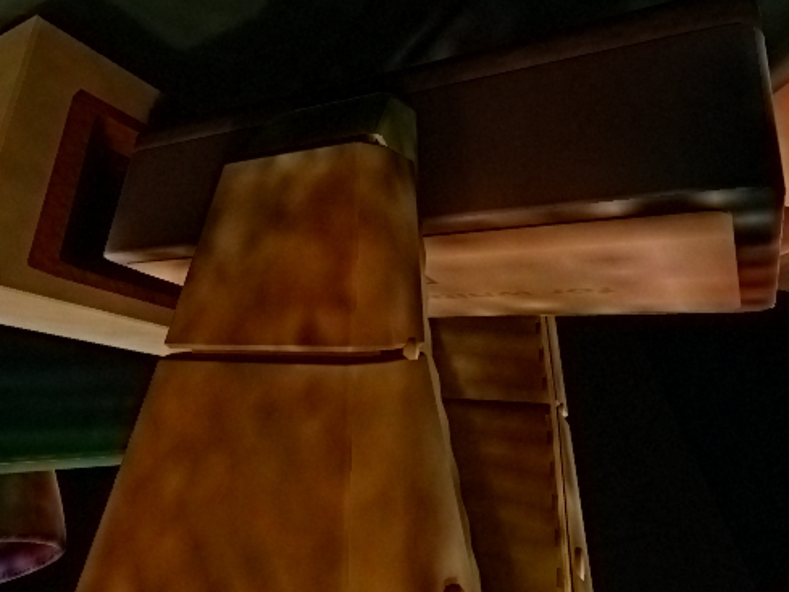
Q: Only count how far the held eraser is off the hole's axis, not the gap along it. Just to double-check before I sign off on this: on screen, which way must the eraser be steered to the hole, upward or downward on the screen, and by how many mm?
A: Upward, 2.0 mm
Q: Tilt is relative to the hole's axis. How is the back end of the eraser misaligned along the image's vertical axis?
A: Tilted down
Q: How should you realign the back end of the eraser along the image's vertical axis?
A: Tilt it up
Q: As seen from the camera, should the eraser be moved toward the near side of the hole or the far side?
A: near
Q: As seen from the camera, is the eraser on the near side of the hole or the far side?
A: far
